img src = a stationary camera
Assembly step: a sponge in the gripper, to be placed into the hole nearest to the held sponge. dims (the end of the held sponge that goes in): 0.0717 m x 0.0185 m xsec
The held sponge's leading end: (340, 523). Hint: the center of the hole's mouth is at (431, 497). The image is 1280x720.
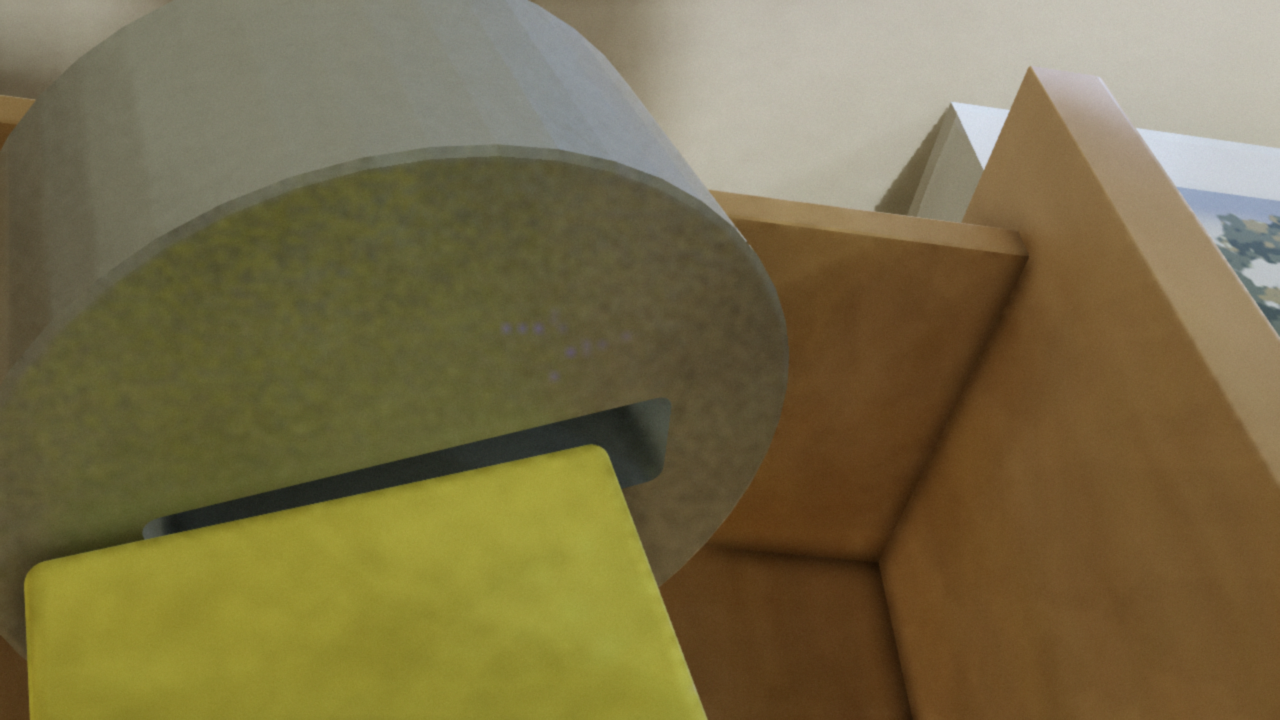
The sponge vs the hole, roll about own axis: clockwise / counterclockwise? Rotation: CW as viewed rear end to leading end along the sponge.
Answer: Clockwise

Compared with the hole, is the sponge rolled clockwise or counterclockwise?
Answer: Clockwise

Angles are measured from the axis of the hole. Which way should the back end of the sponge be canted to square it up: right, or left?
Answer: It should be canted right.

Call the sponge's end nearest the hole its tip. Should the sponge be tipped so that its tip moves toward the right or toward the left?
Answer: Its tip should move toward the left.

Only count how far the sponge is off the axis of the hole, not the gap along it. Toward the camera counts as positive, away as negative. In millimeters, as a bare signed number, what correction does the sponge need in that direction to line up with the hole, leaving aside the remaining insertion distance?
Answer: -5

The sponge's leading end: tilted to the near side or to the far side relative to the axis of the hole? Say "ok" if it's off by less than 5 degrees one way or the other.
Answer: Near side

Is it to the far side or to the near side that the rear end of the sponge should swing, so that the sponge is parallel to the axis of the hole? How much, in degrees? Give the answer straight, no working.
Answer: Near side, 12 degrees

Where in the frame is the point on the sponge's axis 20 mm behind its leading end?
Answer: (372, 667)

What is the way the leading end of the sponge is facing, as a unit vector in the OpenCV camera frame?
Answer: [-0.33, -0.80, 0.50]

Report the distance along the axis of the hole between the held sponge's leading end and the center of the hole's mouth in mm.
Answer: 4 mm

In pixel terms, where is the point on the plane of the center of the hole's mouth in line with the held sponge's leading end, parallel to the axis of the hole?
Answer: (334, 502)

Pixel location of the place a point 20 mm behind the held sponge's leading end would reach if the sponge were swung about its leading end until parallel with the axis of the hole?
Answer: (373, 650)
